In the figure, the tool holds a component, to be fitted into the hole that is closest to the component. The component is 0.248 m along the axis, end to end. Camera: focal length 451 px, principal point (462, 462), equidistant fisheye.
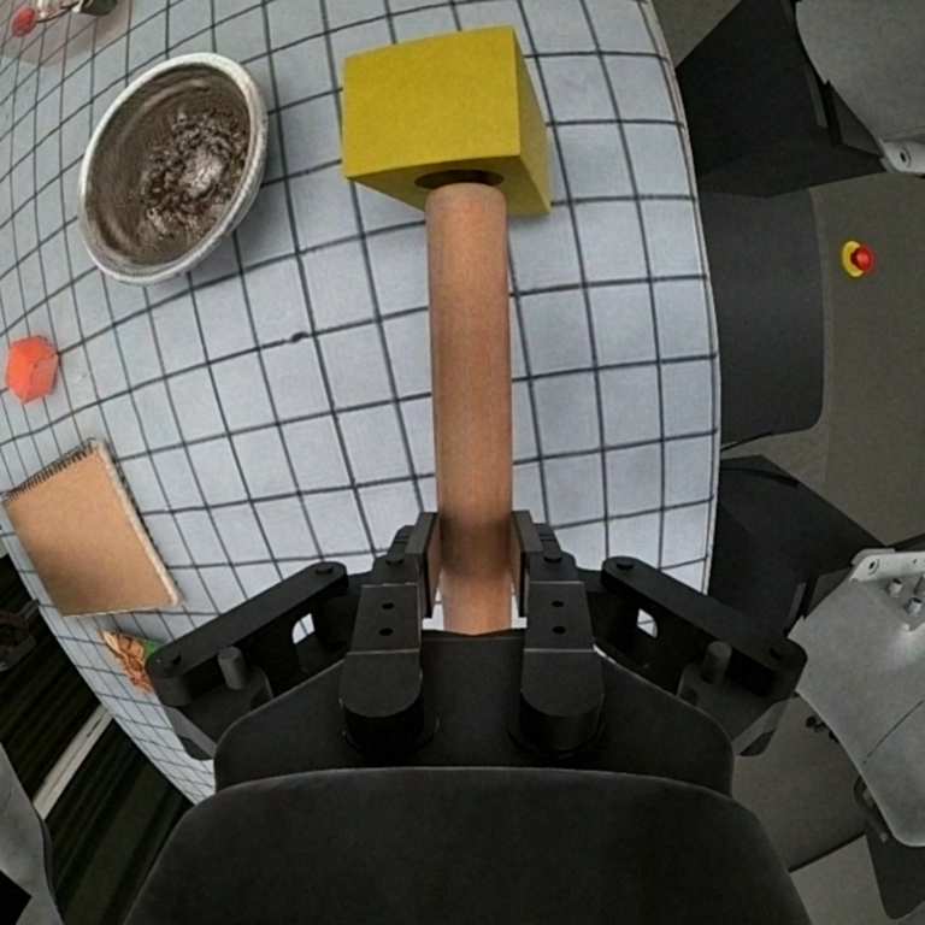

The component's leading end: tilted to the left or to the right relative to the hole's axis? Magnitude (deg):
0 degrees
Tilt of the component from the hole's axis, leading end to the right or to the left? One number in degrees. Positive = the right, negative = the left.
0
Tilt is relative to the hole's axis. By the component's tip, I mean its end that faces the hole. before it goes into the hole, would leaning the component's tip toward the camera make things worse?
no
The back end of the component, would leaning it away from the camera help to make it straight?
Yes
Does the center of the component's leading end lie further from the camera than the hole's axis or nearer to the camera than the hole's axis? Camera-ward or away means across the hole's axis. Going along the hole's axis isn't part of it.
Nearer
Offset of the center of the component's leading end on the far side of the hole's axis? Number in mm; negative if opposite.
-8.3
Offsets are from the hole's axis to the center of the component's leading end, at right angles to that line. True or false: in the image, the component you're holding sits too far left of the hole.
False
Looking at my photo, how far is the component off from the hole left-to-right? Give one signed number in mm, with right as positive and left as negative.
+1.8 mm
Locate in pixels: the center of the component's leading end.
(464, 193)
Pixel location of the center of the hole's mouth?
(459, 180)
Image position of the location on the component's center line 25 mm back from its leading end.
(467, 259)
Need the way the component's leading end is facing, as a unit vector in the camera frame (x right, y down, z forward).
[-0.03, -0.98, -0.22]
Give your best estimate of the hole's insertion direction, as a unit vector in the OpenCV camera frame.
[-0.03, -0.94, -0.35]
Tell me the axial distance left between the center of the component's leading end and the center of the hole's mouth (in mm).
7.0
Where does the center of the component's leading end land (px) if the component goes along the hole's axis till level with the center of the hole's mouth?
(464, 174)
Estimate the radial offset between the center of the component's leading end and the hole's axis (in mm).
8.5
